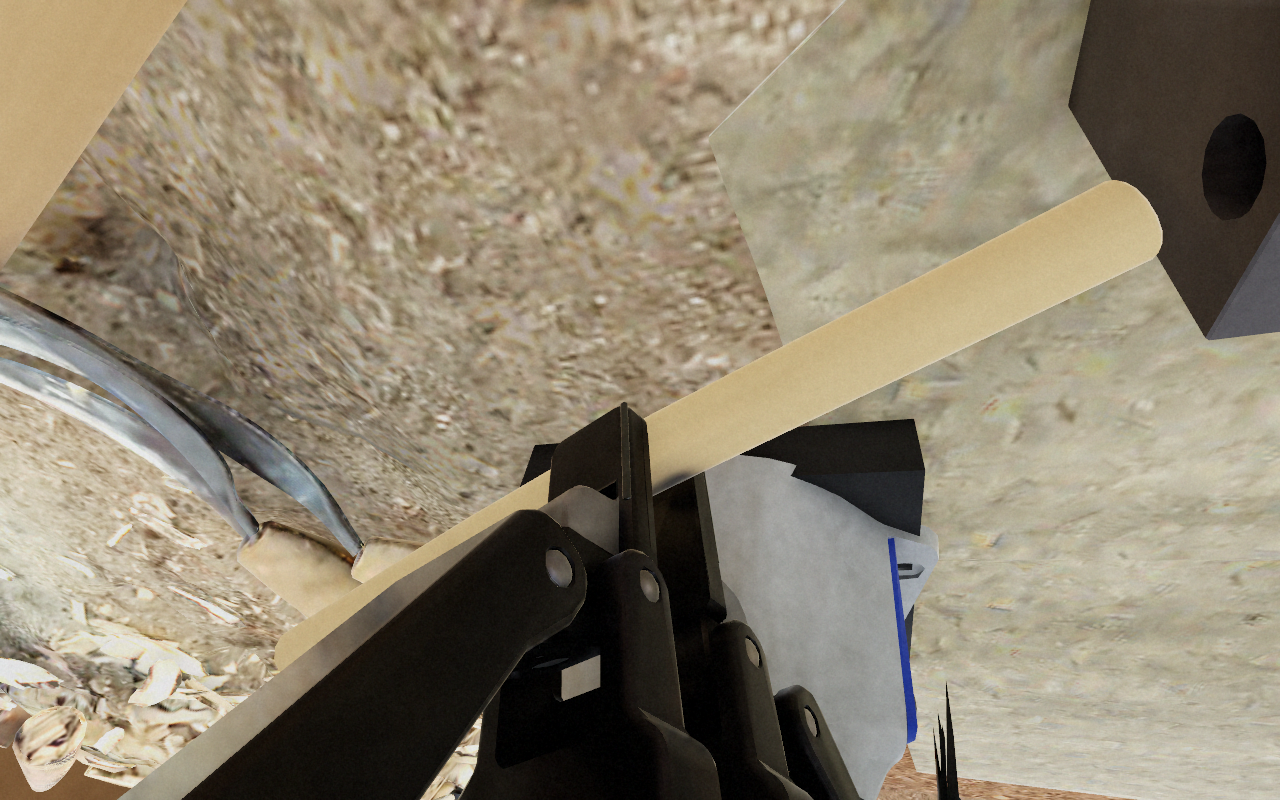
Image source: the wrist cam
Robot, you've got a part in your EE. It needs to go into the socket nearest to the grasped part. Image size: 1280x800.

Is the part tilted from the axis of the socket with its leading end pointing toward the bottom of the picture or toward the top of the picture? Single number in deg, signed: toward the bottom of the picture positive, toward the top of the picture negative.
-22
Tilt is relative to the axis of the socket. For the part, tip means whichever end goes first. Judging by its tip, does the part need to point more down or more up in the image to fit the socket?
down
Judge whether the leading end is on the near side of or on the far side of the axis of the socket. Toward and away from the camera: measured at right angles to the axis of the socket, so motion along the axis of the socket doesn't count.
near side
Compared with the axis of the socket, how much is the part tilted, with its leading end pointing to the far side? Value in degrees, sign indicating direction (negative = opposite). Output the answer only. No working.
-2
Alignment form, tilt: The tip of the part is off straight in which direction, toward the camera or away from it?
The tip is off straight by 2° toward the camera.
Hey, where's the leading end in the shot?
[1138, 214]
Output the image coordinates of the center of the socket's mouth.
[1231, 169]
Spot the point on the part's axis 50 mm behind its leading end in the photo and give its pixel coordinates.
[837, 371]
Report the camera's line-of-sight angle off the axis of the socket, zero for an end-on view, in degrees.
64°
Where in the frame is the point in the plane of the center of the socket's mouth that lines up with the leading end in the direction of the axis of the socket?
[1251, 193]
